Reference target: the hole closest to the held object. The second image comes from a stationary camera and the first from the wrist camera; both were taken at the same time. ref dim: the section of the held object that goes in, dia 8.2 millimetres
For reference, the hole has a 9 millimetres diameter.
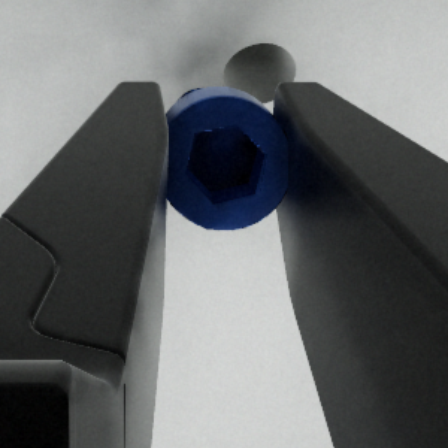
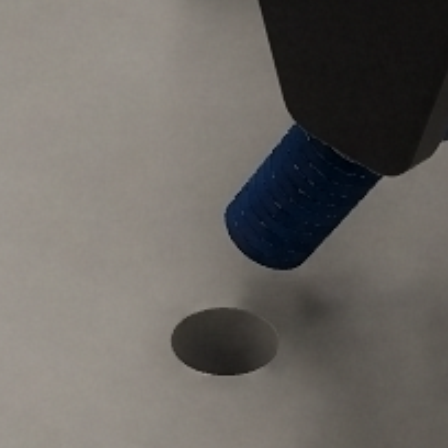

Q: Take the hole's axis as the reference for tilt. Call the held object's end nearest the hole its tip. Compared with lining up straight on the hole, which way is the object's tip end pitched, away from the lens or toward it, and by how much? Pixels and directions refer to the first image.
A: Away from the lens, 30.5°
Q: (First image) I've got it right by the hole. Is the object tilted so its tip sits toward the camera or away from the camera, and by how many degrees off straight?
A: Tip away from the camera, 30.5°
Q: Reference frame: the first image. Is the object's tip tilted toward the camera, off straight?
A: No.
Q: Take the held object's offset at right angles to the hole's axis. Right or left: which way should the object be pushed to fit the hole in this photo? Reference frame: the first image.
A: It should be pushed to the right.
